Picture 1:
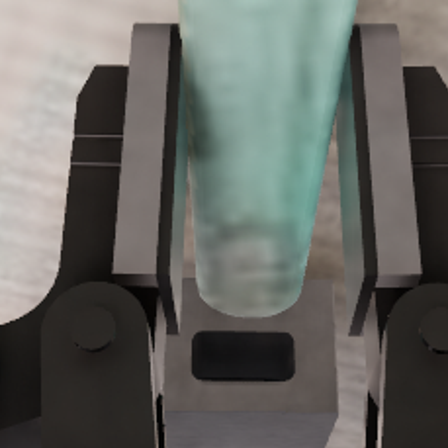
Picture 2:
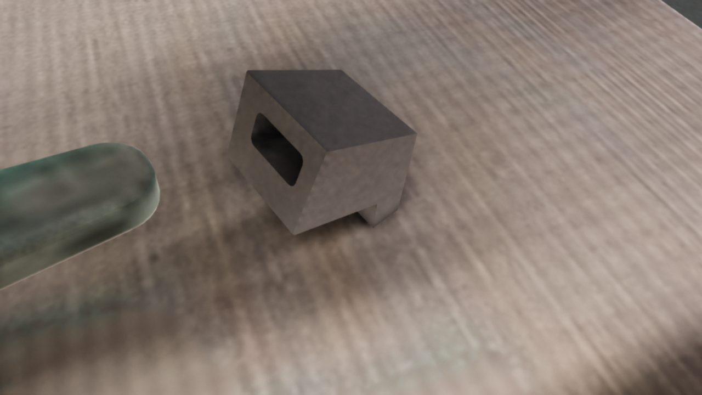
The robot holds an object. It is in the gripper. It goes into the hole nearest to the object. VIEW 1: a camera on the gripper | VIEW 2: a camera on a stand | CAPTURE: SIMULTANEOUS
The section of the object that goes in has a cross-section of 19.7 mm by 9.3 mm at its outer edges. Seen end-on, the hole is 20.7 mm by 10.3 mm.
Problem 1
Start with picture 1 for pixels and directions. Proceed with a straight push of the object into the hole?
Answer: Not yet. Swing the object's tail end 14° nearer to the camera, pivoting on its leading end. Then guide it straight in.

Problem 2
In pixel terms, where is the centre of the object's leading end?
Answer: [249, 299]

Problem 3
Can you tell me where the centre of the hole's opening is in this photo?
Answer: [243, 355]

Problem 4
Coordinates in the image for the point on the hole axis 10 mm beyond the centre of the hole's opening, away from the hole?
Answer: [244, 339]

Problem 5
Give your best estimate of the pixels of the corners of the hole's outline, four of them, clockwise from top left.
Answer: [192, 330], [294, 332], [295, 381], [190, 380]

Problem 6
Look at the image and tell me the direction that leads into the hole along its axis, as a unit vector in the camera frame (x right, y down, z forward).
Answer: [-0.04, 0.48, 0.88]

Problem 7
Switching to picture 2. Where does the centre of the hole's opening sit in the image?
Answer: [275, 149]

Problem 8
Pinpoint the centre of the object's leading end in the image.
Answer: [153, 171]

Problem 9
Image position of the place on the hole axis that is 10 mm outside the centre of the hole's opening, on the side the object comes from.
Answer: [241, 155]

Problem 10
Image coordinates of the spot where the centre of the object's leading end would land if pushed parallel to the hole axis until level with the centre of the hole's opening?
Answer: [275, 149]

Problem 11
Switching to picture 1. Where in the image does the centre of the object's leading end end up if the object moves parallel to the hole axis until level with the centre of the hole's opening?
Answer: [243, 355]
